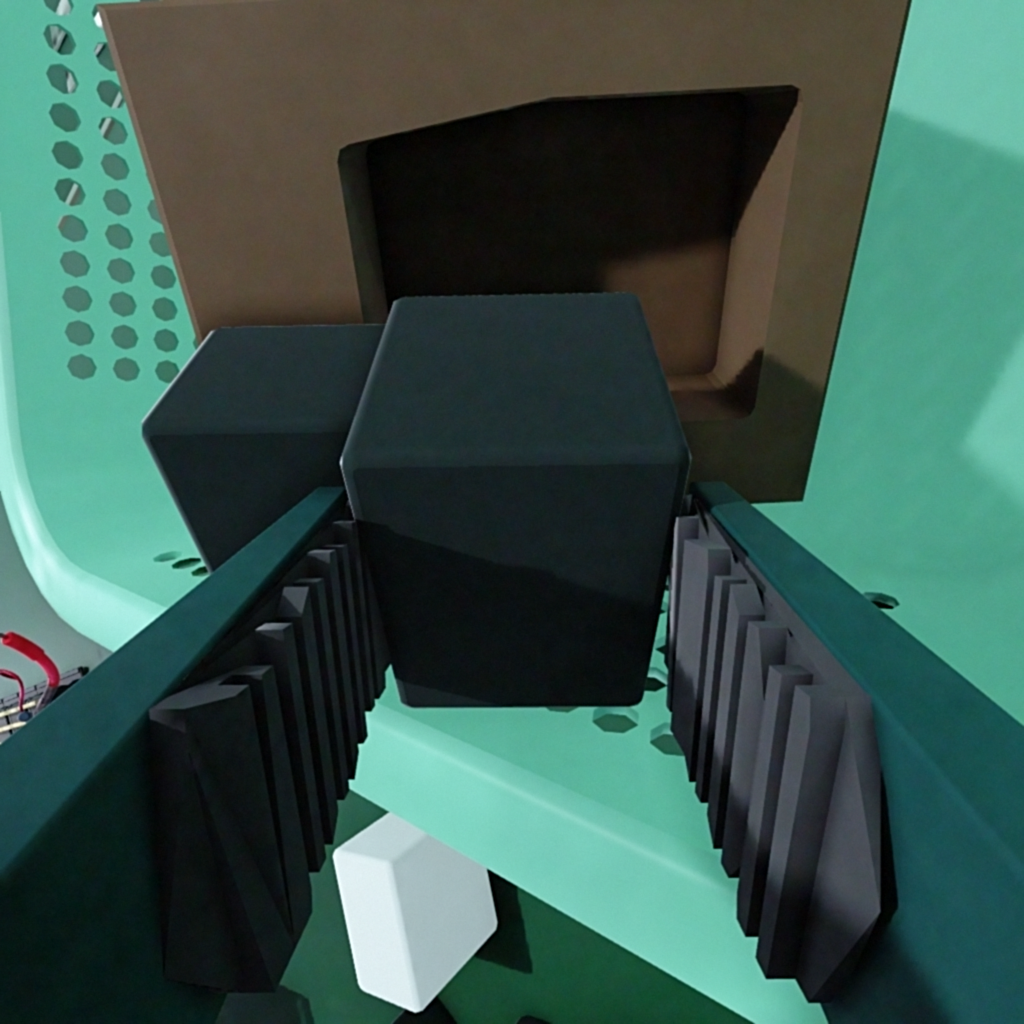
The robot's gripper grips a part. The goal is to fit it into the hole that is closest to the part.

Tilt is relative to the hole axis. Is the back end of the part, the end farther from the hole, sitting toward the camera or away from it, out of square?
Away from it

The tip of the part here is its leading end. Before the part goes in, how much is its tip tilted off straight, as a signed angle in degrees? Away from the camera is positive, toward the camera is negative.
-11°

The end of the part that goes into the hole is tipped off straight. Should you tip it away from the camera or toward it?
away

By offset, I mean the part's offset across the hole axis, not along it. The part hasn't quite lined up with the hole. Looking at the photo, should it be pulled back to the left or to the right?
It should be pulled back to the right.

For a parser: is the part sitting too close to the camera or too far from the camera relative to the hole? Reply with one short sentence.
It is too far from the camera.

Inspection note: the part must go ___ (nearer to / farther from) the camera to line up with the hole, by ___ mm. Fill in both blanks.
Nearer to, 21.9 mm
